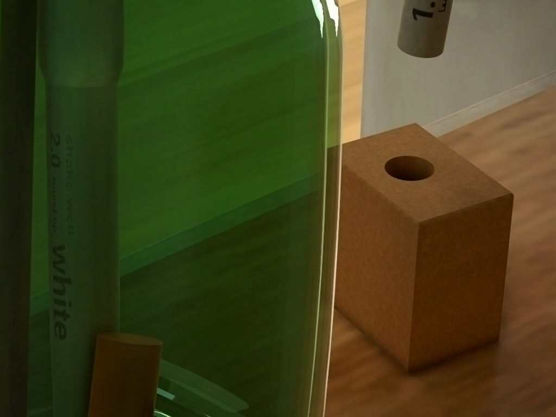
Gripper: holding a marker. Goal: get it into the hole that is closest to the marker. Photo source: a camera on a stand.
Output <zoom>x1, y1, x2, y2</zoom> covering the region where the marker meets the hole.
<zoom>296, 0, 556, 260</zoom>
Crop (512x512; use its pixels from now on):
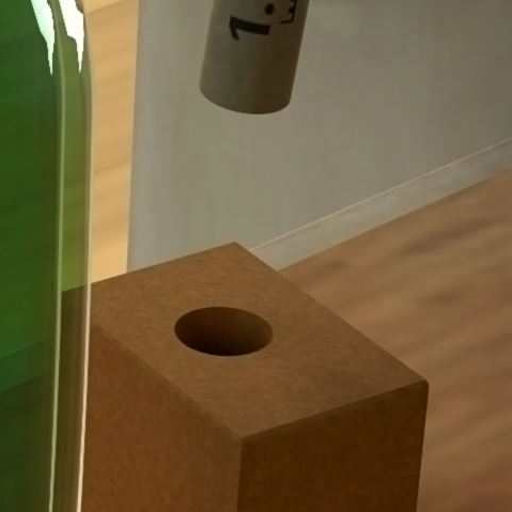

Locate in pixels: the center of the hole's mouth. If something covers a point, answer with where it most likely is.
(223, 331)

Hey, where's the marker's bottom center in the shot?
(244, 93)

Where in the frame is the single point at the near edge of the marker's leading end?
(242, 114)

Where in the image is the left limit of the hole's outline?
(174, 327)

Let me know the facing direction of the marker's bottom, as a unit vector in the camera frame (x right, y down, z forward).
[-0.13, 0.84, 0.52]

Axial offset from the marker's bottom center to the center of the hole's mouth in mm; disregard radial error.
29.8 mm

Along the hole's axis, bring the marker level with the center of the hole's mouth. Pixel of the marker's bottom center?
(228, 311)

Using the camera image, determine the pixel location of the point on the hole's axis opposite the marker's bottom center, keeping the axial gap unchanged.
(239, 112)

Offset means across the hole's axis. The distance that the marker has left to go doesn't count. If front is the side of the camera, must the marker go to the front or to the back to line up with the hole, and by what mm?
To the front, 5.1 mm.

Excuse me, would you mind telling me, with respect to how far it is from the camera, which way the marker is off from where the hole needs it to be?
Too far from the camera

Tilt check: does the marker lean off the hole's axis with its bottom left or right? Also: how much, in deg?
left, 6 degrees

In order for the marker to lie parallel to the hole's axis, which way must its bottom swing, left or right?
right
